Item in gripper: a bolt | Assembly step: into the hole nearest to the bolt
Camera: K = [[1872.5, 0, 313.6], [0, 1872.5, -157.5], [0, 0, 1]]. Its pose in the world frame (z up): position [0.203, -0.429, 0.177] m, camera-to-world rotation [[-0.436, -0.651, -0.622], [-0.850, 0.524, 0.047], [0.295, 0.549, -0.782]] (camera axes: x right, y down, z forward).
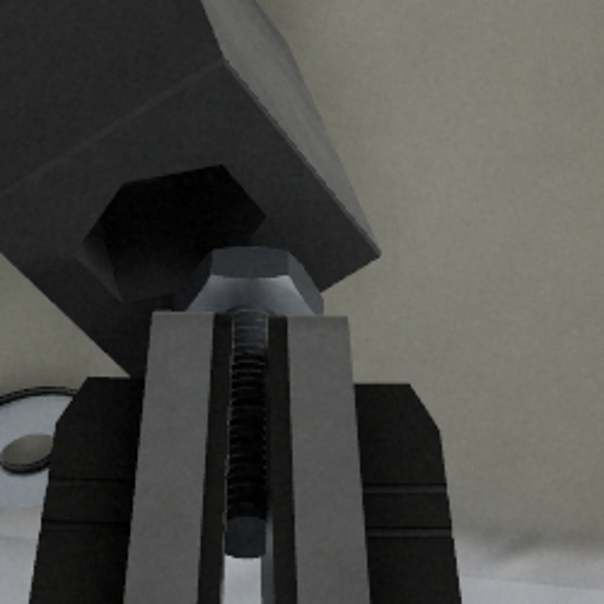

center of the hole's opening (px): [171, 235]
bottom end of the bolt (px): [249, 294]
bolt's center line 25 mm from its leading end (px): [246, 522]
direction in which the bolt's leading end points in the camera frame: [-0.02, -0.51, 0.86]
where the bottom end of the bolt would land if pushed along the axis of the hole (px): [239, 268]
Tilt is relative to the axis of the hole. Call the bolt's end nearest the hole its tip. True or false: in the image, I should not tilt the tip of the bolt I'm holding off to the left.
False
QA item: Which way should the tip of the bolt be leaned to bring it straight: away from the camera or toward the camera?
The tip should be leaned 8° toward the camera.
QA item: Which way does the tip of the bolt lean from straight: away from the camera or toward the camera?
The tip leans 8° away from the camera.
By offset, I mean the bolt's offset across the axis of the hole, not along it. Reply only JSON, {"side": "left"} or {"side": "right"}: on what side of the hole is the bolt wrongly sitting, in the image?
{"side": "right"}
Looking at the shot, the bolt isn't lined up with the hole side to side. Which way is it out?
Right
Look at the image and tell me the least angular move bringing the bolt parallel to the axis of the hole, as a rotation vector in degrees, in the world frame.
[12, -11, 0]
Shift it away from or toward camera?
Toward
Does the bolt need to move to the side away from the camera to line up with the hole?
No
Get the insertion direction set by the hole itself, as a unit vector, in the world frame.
[0.00, 0.00, -1.00]
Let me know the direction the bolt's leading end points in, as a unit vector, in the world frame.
[-0.19, -0.21, -0.96]
